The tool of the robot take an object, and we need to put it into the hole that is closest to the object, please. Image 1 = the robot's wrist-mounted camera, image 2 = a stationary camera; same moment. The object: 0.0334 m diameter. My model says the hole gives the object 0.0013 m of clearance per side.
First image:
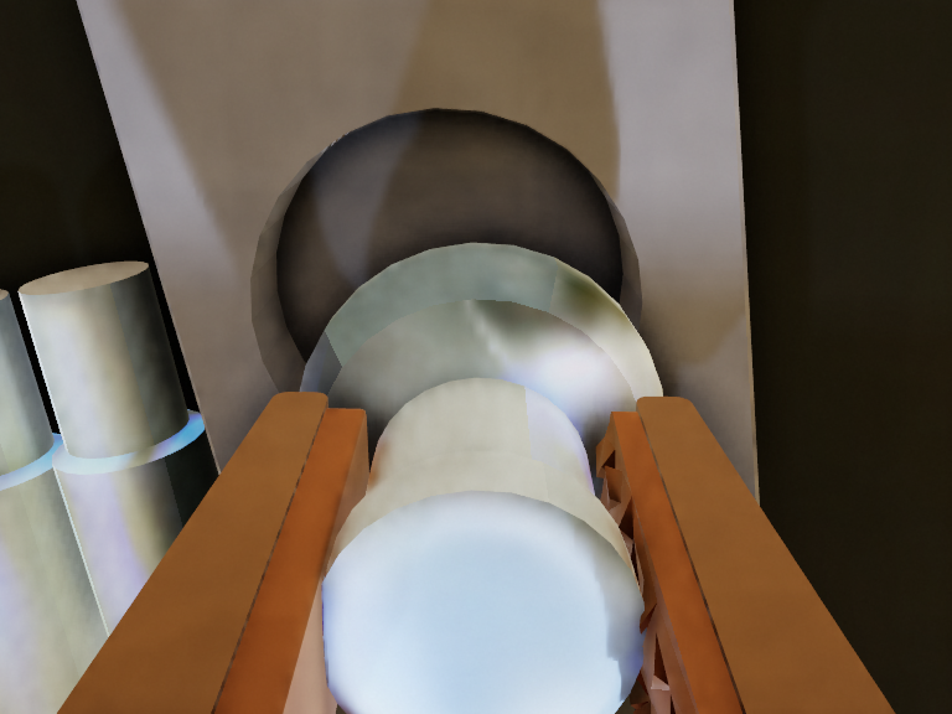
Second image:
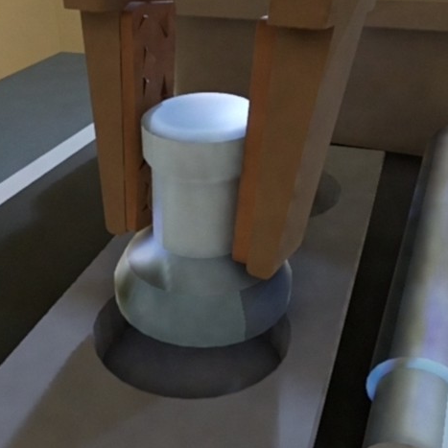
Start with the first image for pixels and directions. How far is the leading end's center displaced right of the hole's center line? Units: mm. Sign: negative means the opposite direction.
3.5
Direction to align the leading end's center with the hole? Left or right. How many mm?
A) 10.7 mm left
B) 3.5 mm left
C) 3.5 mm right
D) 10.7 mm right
B
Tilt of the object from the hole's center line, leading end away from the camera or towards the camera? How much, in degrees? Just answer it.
Away, 1 degree
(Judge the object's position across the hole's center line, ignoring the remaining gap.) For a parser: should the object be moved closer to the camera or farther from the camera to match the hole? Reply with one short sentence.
It should be moved closer to the camera.
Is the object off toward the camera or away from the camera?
away from the camera
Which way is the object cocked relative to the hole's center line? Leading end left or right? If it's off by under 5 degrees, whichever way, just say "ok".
ok
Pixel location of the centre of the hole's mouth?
(446, 311)
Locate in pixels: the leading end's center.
(480, 416)
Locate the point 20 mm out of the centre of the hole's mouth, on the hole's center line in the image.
(437, 395)
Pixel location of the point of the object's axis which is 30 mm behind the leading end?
(479, 608)
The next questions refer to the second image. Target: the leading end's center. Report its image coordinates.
(201, 288)
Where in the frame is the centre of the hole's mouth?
(190, 326)
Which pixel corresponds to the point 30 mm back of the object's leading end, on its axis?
(203, 136)
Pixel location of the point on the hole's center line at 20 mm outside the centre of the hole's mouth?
(189, 229)
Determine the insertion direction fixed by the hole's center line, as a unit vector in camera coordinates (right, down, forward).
[0.05, 0.75, 0.66]
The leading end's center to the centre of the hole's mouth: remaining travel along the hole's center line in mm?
0.9 mm
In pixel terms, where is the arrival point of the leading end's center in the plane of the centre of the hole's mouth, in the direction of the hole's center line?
(201, 292)
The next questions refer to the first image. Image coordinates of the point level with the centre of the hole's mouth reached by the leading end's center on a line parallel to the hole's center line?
(480, 412)
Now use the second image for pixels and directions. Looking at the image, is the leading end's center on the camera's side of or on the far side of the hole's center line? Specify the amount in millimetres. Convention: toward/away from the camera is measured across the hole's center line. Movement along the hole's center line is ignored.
Far side, 10.4 mm
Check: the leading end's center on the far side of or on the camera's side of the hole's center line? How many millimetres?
Far side, 10.4 mm
